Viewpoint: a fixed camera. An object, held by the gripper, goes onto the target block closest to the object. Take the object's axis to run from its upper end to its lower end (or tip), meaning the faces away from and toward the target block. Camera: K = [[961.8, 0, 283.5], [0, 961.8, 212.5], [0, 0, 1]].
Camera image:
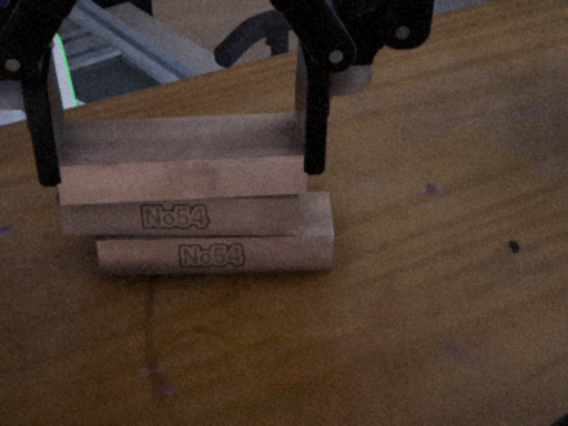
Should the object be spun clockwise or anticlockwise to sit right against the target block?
clockwise

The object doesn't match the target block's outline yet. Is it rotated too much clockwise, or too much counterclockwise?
It's rotated too much counterclockwise.

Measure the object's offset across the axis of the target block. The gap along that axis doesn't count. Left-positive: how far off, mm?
-0.9 mm

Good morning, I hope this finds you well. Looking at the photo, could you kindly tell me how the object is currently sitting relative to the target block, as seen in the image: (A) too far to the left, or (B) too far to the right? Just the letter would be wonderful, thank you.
B

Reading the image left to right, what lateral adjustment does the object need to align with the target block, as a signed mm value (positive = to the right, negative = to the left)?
-0.9 mm

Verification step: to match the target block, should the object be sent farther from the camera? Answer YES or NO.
YES
